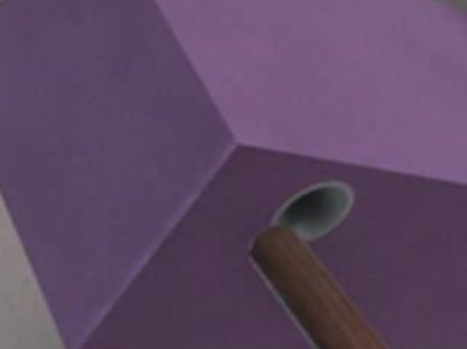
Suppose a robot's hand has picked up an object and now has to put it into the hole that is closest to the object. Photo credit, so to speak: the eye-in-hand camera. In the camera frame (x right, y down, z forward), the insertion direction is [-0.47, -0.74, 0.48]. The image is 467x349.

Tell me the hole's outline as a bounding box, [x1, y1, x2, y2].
[275, 186, 348, 240]
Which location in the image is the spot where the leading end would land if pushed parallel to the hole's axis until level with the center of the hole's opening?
(219, 153)
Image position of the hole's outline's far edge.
(321, 231)
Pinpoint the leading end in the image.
(266, 237)
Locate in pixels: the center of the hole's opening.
(312, 213)
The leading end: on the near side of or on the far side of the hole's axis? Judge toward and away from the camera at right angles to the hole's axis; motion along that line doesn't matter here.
Near side
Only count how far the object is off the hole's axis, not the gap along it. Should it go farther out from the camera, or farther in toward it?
Farther out from the camera, 18.3 mm.
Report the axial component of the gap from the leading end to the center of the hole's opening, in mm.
10.7
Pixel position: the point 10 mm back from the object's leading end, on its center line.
(330, 321)
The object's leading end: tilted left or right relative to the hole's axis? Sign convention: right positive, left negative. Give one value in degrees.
-7
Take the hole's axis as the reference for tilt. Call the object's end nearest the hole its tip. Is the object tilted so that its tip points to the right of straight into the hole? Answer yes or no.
no
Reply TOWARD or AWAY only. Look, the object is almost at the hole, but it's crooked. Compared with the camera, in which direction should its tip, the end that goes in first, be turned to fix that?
AWAY
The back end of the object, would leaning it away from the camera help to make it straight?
No
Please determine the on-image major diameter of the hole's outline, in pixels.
80
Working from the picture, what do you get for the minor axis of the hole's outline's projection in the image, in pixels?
41
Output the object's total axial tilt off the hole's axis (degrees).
12
